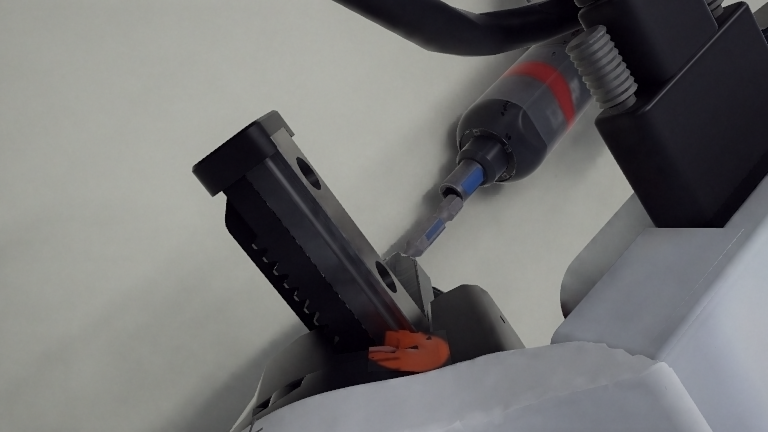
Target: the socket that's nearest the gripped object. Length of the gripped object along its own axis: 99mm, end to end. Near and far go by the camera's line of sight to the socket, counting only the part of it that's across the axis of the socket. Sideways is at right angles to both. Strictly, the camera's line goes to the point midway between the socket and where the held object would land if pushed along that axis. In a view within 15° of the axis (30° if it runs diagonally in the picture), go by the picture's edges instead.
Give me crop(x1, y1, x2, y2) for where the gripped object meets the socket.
crop(380, 170, 480, 270)
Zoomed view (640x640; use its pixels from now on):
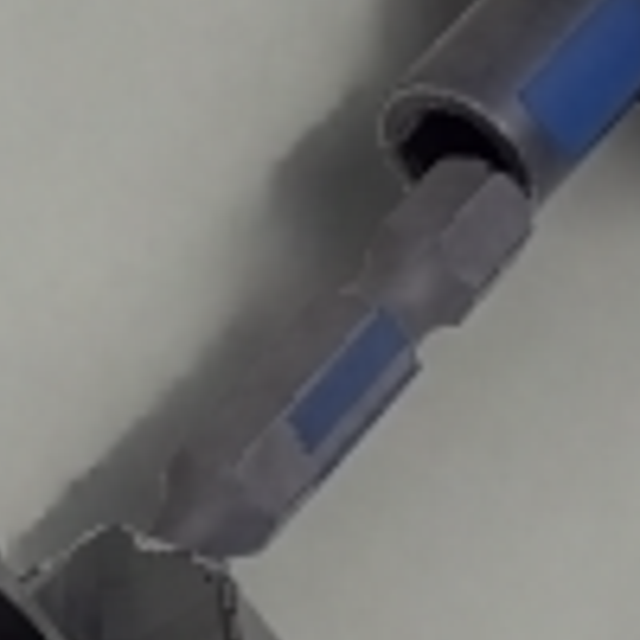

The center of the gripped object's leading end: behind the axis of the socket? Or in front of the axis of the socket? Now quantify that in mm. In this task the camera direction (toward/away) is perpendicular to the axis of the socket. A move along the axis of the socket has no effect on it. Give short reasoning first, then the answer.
Leading end at [488, 198], socket at [455, 163]
Gap along the axis ≈ 1.5 mm
Pushed straight in, it lands at [503, 181]
Its miss has a component of 18.7 px toward the viewer
Scale that way ≈ 11.2 px/mm
Offset = 18.7 / 11.2 = 1.7 mm
Final answer: In front, 1.7 mm

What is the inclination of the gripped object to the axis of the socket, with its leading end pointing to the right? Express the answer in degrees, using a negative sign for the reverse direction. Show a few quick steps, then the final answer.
Leading end at [488, 198]
20 mm back along its center line: [279, 433]
If it were straight, that would be at [279, 433]
The difference has a component of 0.8 px to the right
At about 19.65 px/mm, that's 0.8 / 19.65 = 0.0 mm
Its tail end leans asin(0.0 / 20) = 0° that way
Final answer: 0

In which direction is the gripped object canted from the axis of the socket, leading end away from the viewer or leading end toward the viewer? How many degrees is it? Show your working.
If it were straight, the gripped object would be seen about 53° from end-on
It's seen about 53° from end-on
Its tail end leans 53 - 53 = 0°
Final answer: 0 degrees

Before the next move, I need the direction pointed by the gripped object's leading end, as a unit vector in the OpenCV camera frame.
[0.60, -0.61, 0.52]

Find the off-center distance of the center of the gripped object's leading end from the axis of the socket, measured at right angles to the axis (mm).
3.1 mm
